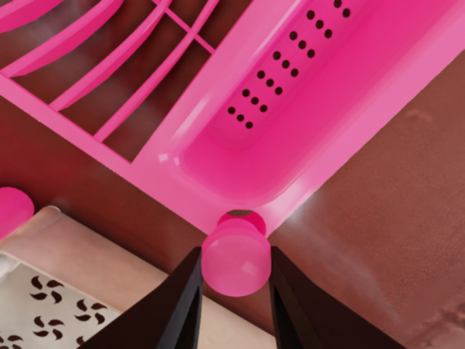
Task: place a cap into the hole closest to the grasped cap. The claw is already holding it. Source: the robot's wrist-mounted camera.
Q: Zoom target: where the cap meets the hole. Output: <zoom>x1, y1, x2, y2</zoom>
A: <zoom>160, 190, 300, 330</zoom>
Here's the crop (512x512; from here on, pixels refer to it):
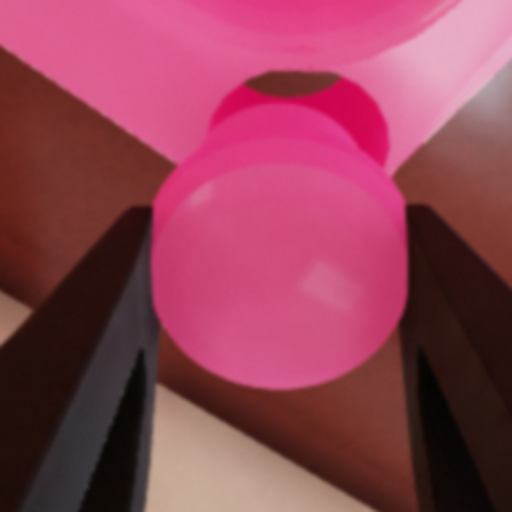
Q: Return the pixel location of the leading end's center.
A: [278, 185]
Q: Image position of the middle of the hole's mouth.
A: [297, 144]
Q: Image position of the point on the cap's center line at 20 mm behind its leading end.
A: [279, 280]
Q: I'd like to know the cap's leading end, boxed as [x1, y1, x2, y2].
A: [189, 103, 367, 263]
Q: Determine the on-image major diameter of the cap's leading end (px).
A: 179 px
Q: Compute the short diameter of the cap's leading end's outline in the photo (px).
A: 160 px
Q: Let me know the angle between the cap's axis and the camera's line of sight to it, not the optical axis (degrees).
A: 29°
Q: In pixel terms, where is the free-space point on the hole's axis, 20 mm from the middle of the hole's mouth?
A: [305, 244]
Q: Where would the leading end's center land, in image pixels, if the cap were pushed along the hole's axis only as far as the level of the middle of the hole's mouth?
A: [276, 145]
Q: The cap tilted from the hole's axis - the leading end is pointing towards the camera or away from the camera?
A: Away
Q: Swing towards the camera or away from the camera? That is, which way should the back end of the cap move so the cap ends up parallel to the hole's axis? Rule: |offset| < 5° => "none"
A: Away
